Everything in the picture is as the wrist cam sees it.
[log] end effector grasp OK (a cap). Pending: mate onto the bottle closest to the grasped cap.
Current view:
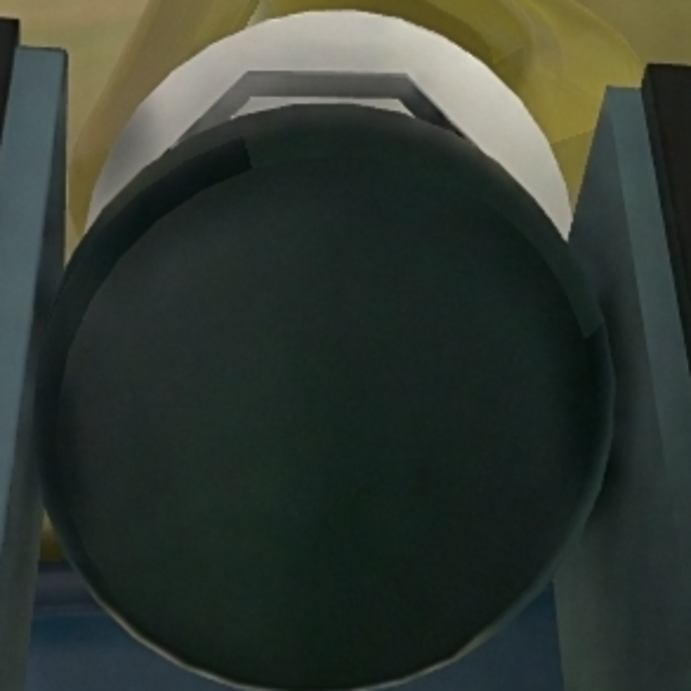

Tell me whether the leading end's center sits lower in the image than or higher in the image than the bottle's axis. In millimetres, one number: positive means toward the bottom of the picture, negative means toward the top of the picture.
4.2
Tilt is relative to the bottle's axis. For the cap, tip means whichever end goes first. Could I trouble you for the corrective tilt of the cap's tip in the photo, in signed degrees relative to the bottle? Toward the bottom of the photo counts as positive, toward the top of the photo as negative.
+4°
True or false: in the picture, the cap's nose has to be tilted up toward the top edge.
False
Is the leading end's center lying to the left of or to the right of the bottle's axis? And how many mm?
left, 0.1 mm
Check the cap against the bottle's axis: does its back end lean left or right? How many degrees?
right, 5°
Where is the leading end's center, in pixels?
[315, 376]
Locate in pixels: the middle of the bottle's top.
[323, 273]
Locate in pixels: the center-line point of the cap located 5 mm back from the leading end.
[320, 400]
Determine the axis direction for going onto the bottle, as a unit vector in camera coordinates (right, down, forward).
[0.09, 0.05, 1.00]
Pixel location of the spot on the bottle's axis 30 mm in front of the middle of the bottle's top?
[304, 363]
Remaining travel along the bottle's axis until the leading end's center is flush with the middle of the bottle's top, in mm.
Hard to tell when looking along the axis: roughly 5 to 20 mm. A side view would help.
